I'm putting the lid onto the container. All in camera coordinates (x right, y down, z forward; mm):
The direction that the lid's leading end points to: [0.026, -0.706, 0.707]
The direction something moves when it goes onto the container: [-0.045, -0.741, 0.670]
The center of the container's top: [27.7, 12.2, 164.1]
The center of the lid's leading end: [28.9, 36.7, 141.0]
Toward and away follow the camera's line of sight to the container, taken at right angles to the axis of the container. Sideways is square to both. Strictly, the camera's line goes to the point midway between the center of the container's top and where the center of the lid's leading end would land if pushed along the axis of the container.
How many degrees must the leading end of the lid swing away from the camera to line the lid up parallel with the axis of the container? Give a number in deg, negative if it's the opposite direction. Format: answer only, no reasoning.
-4

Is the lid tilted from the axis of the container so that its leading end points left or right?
right

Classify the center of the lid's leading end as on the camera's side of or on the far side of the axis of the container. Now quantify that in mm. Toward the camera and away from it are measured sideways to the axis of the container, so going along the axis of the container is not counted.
camera's side, 0.8 mm
